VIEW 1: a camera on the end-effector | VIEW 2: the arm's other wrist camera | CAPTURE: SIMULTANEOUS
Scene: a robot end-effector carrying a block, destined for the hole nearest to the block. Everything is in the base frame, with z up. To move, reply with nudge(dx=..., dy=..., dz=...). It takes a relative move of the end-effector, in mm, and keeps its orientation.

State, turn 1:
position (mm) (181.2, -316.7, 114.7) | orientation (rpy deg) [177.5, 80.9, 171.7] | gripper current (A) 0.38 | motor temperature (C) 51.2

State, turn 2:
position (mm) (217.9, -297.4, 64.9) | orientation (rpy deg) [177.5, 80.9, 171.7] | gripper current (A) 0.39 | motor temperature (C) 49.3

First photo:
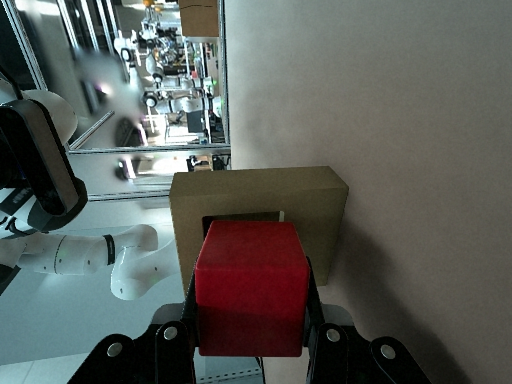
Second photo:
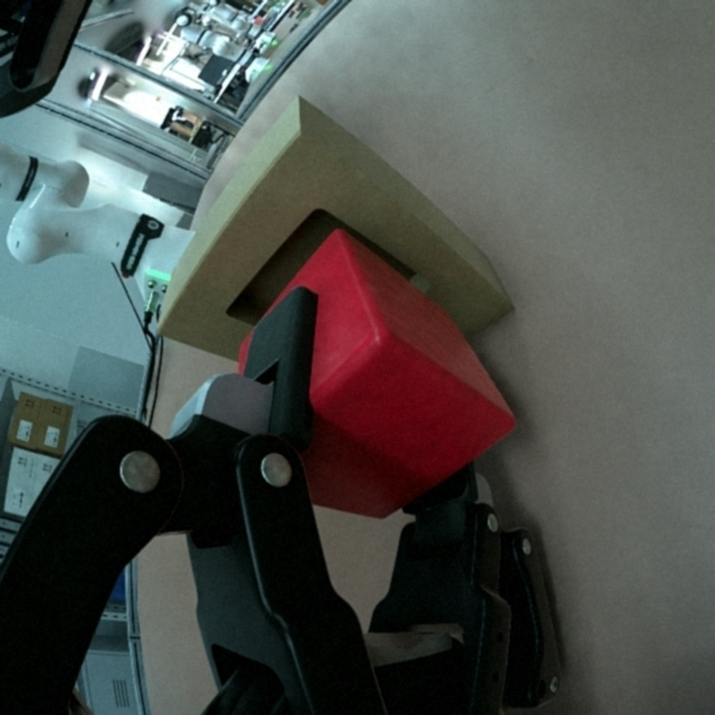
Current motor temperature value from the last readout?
49.3 C
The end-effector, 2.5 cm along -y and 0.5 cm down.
nudge(dx=0.0, dy=-25.0, dz=-5.0)
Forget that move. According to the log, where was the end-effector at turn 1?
(181.2, -316.7, 114.7)
